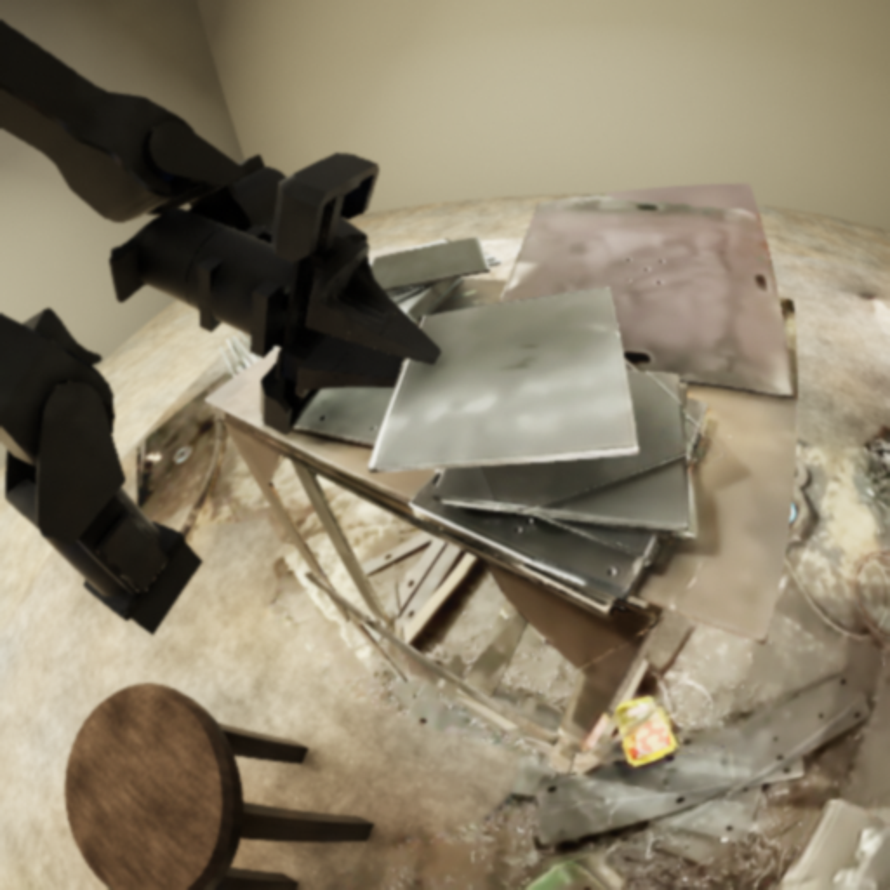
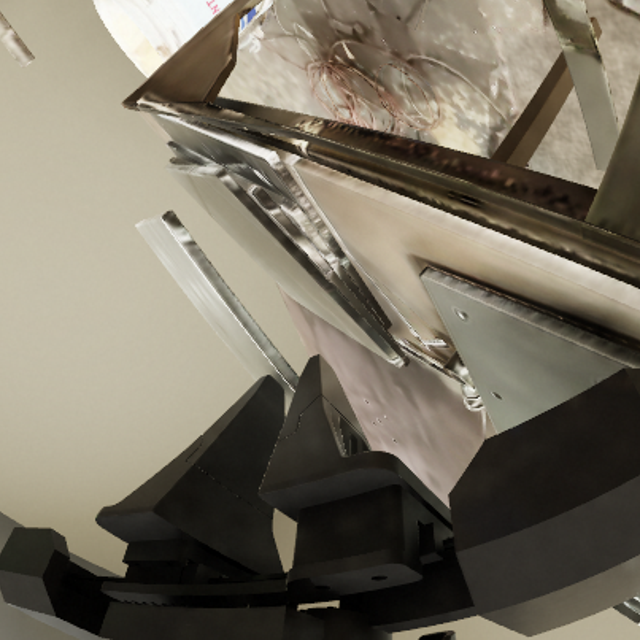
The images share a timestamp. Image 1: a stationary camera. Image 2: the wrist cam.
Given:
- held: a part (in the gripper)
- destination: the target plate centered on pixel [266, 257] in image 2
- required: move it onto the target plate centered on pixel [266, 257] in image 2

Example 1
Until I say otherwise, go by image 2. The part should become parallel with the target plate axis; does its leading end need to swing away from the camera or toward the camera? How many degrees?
toward, 8 degrees

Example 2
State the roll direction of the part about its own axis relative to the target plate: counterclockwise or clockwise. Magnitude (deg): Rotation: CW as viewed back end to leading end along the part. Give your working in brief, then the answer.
Across its leading end, its midline runs from [151, 216] to [311, 422]
Matched to the target plate, that would run from [154, 217] to [304, 415]
So it's rolled about 8° counterclockwise
Answer: counterclockwise, 8 degrees

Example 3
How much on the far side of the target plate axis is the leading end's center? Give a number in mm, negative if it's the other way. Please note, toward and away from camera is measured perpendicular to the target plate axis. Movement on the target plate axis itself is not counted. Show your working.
Image 2: leading end at [236, 330], target plate at [266, 257]
Image 1: leading end at [505, 370], target plate at [574, 427]
Let g be the gap along the axis, d the offset away from image 2's camera, and s the offset to the right in image 2
s ≈ 14.2 mm
In image 2 it looks 32.5 mm out along the axis: 0.99 g + 0.12 d = 32.5
In image 1 it looks -35.1 mm across the axis (right is positive): 0.96 d - 0.29 s = -35.1
Solving: g = 36.7 mm, d = -32.3 mm
Answer: -32.3

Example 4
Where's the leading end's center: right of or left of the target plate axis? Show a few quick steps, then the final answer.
Leading end at [236, 330], target plate at [266, 257]
Gap along the axis ≈ 36.5 mm
Pushed straight on, it lands at [293, 271]
Its miss has a component of 29.2 px right
Scale that way ≈ 2.06 px/mm
Offset = 29.2 / 2.06 = 14.2 mm
Answer: right
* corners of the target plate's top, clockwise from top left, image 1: [495, 363], [679, 372], [690, 527], [431, 498]
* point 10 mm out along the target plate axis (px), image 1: [574, 412]
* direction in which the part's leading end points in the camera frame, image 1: [0.32, 0.63, 0.71]
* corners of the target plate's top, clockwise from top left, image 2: [163, 167], [217, 172], [400, 370], [290, 299]
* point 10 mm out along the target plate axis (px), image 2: [252, 271]
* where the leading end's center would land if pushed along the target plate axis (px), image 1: [513, 424]

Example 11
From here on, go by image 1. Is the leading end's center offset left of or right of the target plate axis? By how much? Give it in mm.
left, 34.6 mm

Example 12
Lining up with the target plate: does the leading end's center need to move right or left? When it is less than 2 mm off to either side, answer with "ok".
right

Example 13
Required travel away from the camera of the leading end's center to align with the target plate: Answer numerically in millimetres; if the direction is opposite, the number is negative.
-7.2
